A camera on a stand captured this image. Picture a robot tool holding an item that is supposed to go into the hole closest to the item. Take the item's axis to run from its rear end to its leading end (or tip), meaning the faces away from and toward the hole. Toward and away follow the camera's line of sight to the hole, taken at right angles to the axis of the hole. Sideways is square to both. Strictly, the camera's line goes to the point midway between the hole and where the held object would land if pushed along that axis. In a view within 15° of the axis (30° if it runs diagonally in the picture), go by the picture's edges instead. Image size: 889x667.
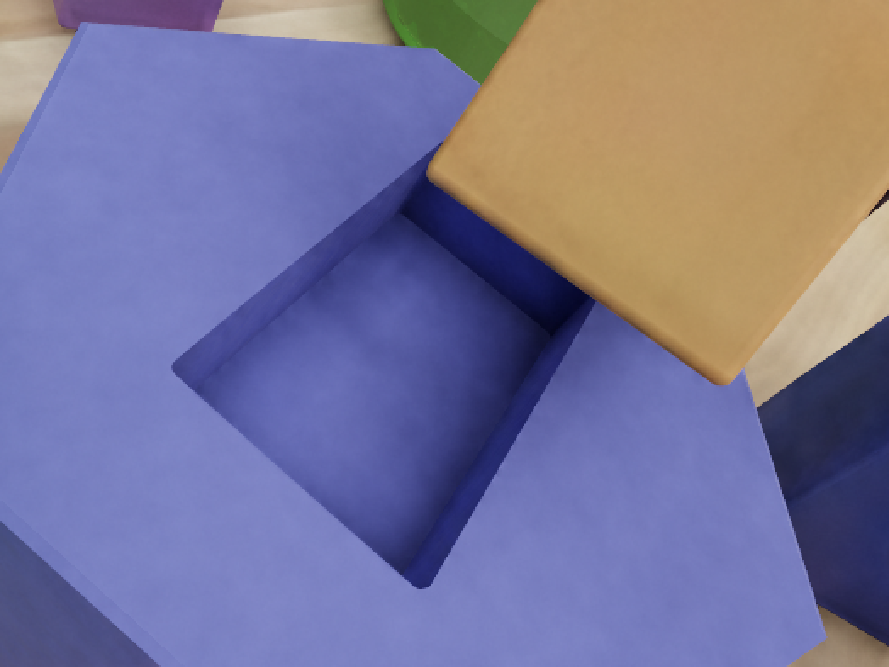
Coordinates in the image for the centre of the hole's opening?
[436, 312]

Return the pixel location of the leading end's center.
[611, 267]

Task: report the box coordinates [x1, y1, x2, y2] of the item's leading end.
[415, 174, 730, 394]

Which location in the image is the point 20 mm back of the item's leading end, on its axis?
[697, 149]

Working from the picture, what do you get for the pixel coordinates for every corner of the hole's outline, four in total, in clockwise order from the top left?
[164, 369], [444, 137], [616, 274], [424, 594]

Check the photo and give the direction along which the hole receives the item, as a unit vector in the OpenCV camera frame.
[-0.43, 0.62, 0.66]

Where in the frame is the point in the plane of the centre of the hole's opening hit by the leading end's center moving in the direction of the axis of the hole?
[518, 364]

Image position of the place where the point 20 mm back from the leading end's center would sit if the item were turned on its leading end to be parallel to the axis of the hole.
[704, 172]

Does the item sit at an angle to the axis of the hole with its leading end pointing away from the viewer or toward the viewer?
toward

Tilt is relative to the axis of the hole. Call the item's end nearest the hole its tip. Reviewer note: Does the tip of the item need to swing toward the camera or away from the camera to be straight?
The tip needs to swing 28° away from the camera.

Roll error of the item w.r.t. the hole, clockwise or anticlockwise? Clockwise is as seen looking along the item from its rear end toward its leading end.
clockwise

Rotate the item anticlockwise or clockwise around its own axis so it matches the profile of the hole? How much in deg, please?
9° anticlockwise

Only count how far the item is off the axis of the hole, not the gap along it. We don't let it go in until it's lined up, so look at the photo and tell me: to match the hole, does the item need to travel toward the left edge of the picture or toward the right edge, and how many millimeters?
Toward the left edge, 15.5 mm

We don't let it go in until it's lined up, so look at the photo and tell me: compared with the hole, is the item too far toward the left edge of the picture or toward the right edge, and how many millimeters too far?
Toward the right edge, 15.5 mm

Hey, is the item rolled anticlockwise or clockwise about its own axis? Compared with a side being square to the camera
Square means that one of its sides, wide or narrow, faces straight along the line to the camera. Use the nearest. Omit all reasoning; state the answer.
clockwise

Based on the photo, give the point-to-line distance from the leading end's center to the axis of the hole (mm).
15.9
